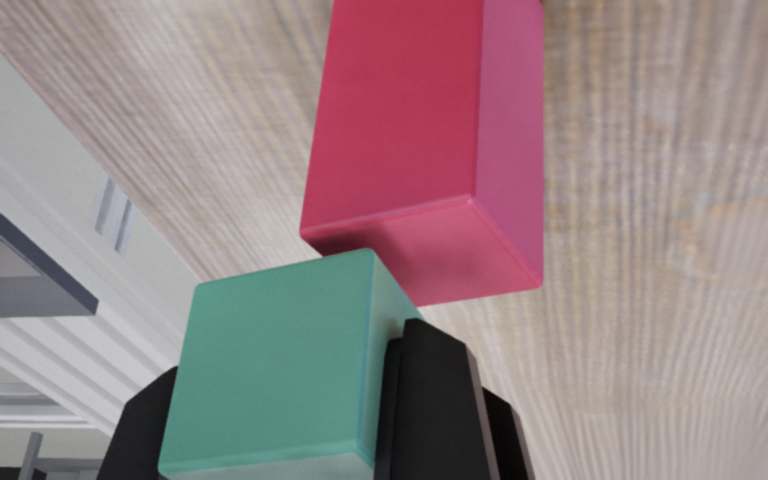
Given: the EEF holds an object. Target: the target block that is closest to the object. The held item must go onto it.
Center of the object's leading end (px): (324, 313)
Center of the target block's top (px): (424, 264)
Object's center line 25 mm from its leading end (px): (308, 467)
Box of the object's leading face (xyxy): [192, 242, 446, 369]
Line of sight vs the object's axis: 59°
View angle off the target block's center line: 62°
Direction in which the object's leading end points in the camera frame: [0.05, -0.81, 0.59]
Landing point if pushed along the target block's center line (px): (330, 268)
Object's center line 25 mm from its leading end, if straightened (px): (303, 473)

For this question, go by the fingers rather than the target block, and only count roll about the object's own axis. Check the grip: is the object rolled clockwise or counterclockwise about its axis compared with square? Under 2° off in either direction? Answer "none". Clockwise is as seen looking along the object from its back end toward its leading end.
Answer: none

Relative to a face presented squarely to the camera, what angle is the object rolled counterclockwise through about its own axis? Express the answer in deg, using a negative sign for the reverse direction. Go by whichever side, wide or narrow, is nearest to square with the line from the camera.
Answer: +30

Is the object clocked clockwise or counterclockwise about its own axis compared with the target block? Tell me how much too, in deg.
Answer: Clockwise, 5°

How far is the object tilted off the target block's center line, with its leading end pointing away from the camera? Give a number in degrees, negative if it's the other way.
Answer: +7

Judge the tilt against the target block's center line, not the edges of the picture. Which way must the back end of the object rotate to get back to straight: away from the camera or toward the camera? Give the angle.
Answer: Away from the camera, 7°

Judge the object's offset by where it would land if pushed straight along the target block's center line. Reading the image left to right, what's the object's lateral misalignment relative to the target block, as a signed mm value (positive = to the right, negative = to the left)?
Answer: -14.6 mm

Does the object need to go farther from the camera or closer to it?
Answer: Closer to the camera, by 4.6 mm.

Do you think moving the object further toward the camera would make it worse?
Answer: No

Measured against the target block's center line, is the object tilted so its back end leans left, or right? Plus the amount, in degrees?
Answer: Right, 1°
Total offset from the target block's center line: 15.3 mm
